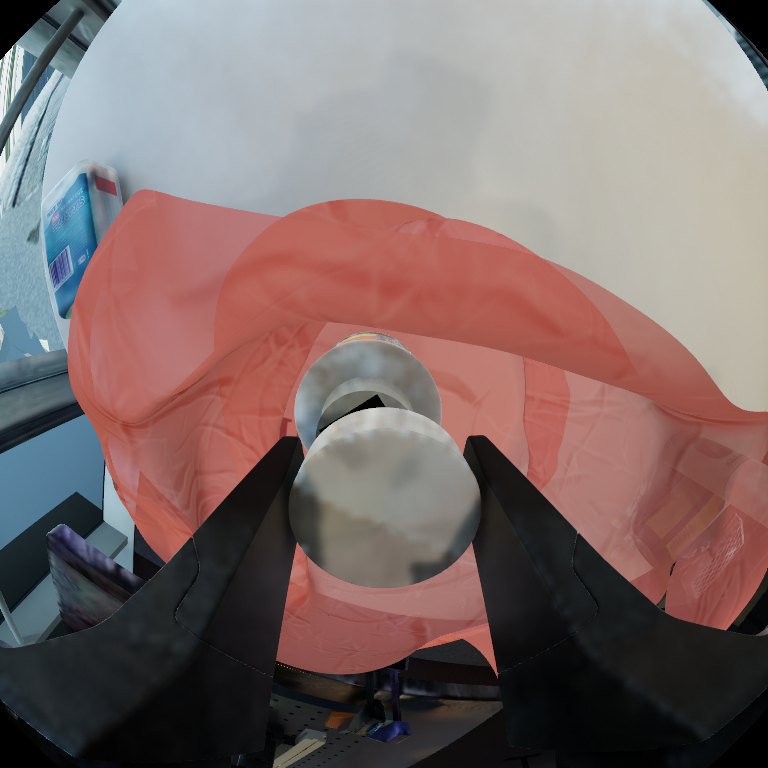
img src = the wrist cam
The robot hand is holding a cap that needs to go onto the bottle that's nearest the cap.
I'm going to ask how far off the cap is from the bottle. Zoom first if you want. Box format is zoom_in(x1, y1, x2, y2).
zoom_in(270, 320, 520, 570)
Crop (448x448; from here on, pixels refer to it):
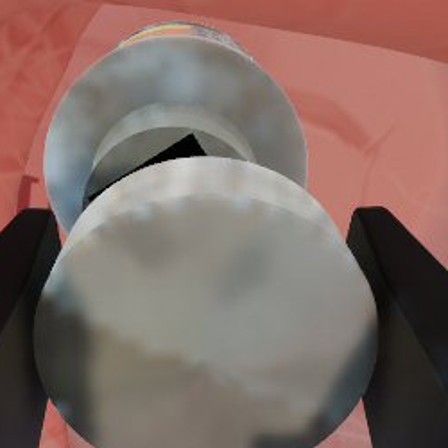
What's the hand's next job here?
Move the cap 0.5 cm to the left and 0.2 cm nearer to the camera. Then guide it straight on.
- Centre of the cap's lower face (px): [204, 300]
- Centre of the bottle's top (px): [172, 216]
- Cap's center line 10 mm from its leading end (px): [206, 340]
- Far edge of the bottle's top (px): [173, 297]
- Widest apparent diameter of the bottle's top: 183 px
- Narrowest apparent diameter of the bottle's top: 168 px
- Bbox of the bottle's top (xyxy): [81, 127, 263, 296]
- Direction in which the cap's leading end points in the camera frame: [-0.02, -0.20, 0.98]
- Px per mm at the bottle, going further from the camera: 5.5
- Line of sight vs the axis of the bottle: 21°
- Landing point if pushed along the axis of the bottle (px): [200, 228]
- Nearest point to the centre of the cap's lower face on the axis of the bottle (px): [168, 285]
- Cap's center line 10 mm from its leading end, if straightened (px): [207, 340]
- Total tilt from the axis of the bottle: 0°
